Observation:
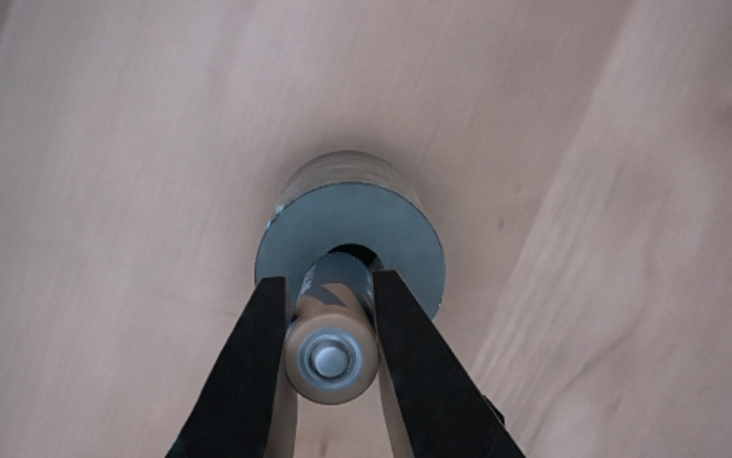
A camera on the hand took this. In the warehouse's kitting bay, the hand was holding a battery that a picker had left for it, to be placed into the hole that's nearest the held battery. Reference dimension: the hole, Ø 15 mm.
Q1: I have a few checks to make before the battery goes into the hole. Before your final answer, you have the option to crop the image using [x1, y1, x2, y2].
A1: [250, 220, 480, 450]
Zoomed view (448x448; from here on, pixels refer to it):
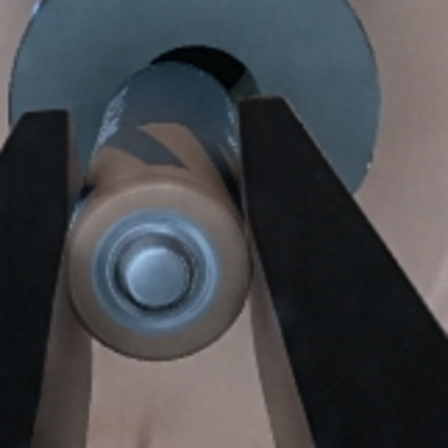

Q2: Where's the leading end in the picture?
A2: [170, 127]

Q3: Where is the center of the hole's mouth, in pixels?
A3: [195, 111]

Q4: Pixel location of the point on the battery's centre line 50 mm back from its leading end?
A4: [155, 276]

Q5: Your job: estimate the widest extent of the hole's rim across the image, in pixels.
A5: 136 px

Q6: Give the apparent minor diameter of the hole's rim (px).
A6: 130 px

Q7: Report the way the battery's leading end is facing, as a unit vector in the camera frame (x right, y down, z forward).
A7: [-0.01, -0.14, 0.99]

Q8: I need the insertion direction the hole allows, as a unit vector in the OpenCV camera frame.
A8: [-0.03, -0.23, 0.97]

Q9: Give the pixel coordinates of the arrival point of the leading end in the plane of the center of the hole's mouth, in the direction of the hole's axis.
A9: [171, 110]

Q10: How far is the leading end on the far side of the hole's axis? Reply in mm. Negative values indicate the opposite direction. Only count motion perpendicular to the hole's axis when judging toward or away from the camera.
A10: -0.2

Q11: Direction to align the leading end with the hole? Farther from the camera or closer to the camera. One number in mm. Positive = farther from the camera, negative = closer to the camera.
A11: 0.2

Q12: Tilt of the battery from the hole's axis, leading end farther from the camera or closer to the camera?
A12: farther

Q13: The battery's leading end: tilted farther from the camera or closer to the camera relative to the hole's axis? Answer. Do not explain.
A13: farther

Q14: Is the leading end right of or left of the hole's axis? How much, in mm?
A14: left, 2.7 mm

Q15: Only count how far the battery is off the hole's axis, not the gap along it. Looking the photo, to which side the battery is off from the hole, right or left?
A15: Left

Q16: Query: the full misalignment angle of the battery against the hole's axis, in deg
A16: 5°
